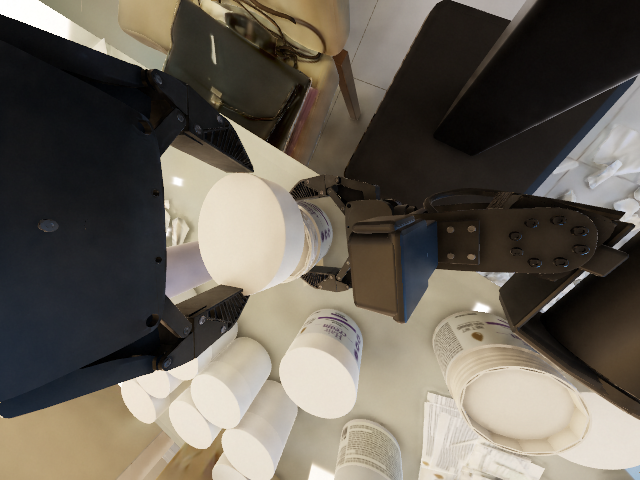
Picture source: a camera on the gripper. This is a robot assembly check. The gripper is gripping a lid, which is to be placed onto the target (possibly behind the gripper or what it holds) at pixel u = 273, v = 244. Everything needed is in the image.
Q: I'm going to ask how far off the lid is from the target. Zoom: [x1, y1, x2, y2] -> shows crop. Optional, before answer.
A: [170, 110, 380, 320]
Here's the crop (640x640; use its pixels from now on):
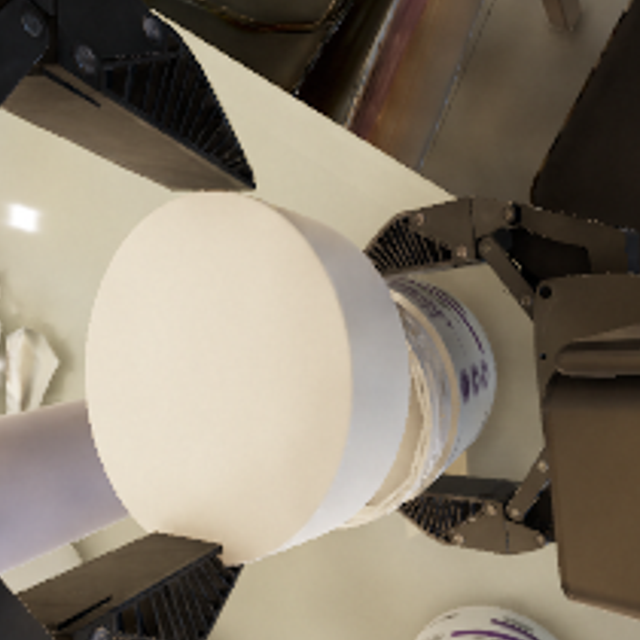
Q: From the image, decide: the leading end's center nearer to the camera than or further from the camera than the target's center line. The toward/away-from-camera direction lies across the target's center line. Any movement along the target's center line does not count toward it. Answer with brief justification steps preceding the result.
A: Leading end at [270, 378], target at [314, 410]
Gap along the axis ≈ 34.9 mm
Pushed straight on, it lands at [327, 363]
Its miss has a component of 28.1 px nearer to the camera
Scale that way ≈ 2.31 px/mm
Offset = 28.1 / 2.31 = 12.2 mm
So: nearer
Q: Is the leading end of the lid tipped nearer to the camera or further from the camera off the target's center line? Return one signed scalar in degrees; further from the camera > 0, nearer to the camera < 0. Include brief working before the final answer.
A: Leading end at [270, 378]
20 mm back along its center line: [218, 380]
If it were straight, that would be at [226, 390]
The difference has a component of 5.4 px further from the camera
At about 2.9 px/mm, that's 5.4 / 2.9 = 1.9 mm
Its tail end leans asin(1.9 / 20) = 5° that way, so its leading end points nearer to the camera
So: -5
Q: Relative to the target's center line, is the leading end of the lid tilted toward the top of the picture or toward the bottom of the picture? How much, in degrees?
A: 10° down
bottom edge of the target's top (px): [355, 527]
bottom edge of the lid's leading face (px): [306, 538]
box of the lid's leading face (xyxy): [160, 213, 409, 540]
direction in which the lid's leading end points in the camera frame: [0.43, -0.04, 0.90]
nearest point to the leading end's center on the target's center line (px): [256, 433]
